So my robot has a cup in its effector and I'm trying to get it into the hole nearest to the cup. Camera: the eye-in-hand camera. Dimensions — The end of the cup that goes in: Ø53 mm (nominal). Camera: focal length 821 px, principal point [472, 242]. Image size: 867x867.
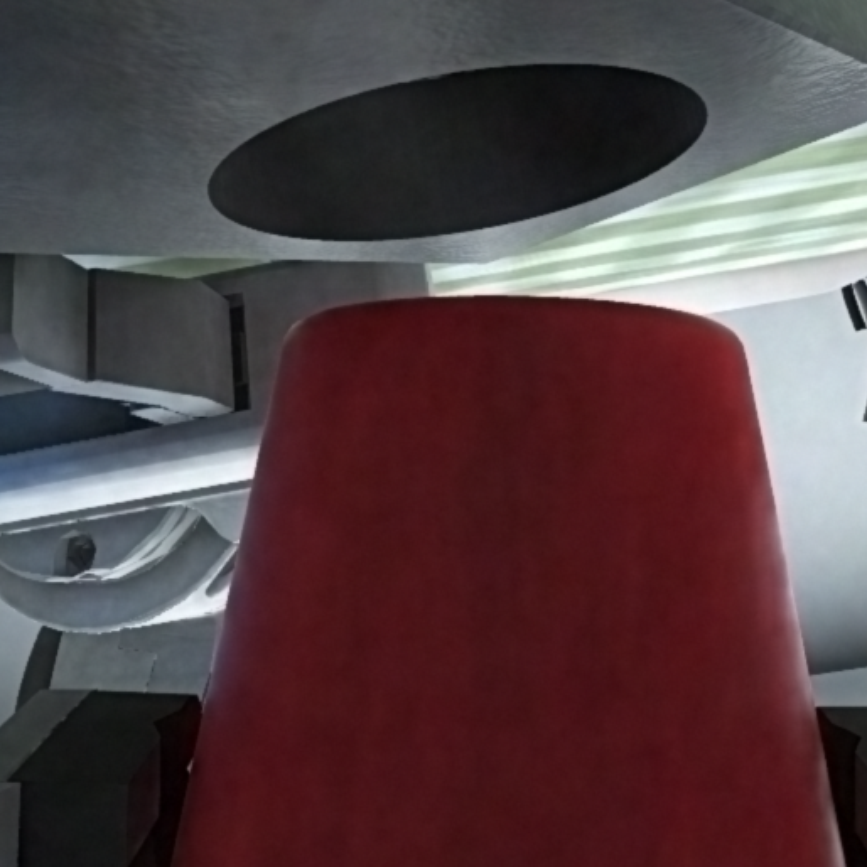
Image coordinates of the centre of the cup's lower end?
[510, 334]
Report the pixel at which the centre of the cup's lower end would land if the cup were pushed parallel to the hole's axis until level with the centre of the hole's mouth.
[482, 171]
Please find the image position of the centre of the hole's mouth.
[461, 175]
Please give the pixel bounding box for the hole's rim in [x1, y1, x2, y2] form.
[209, 64, 707, 241]
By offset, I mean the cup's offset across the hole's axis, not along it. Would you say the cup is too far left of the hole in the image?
No
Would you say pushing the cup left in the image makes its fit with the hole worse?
No
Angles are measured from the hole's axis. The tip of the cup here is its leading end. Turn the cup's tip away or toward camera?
toward
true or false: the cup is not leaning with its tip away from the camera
false
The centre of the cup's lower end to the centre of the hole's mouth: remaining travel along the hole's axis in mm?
18.4 mm
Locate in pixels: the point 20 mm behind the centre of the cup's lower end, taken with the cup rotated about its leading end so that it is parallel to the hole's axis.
[544, 528]
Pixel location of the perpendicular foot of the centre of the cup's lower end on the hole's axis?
[488, 337]
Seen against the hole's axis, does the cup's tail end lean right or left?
Left
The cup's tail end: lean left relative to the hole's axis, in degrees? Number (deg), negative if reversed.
10
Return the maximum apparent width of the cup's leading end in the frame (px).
454 px
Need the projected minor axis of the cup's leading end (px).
71 px
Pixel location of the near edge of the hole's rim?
[439, 74]
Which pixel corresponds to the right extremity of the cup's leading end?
[733, 337]
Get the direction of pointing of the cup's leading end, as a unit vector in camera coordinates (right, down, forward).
[0.02, -0.97, 0.26]
